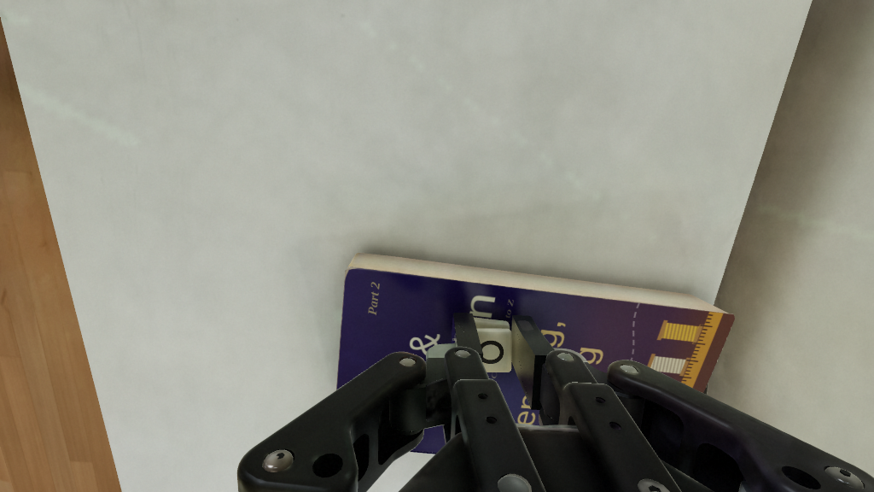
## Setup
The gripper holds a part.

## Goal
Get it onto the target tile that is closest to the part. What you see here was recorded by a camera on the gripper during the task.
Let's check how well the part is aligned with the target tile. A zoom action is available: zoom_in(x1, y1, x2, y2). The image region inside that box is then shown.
zoom_in(440, 280, 540, 380)
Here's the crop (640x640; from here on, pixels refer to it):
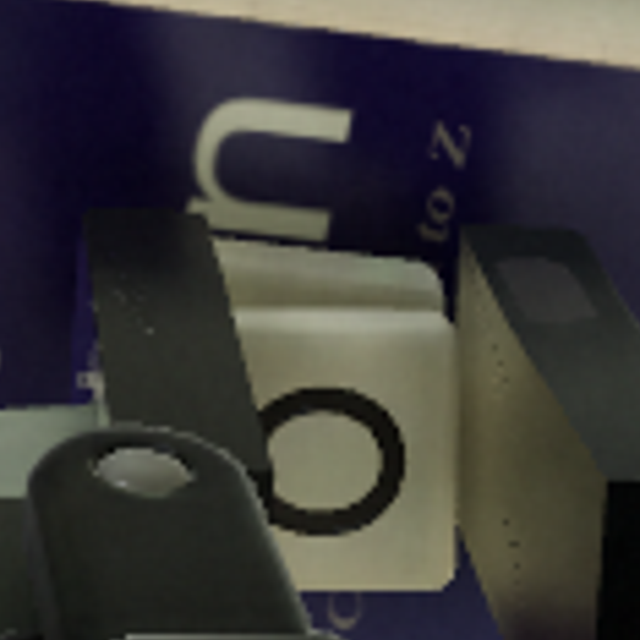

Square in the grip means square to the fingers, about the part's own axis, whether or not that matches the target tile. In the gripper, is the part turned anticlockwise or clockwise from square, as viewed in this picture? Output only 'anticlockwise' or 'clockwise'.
anticlockwise

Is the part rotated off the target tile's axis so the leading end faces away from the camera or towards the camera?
Away

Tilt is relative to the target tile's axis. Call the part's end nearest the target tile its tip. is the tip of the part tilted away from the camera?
yes

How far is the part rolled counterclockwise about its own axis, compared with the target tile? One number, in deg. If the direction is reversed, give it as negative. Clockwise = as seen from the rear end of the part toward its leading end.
8

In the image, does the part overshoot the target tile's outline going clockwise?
No.

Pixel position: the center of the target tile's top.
(299, 391)

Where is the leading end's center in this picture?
(313, 439)

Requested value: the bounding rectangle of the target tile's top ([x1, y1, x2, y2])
[148, 261, 454, 517]

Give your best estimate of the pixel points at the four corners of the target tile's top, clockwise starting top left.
(193, 261), (454, 291), (401, 517), (148, 489)

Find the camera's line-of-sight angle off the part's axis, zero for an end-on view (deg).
22°

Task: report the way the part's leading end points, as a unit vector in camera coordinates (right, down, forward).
[-0.01, -0.09, 1.00]

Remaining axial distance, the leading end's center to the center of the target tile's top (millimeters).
6.5 mm

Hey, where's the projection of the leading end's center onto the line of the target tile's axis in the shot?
(314, 441)

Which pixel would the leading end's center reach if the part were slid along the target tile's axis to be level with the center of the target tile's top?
(298, 389)
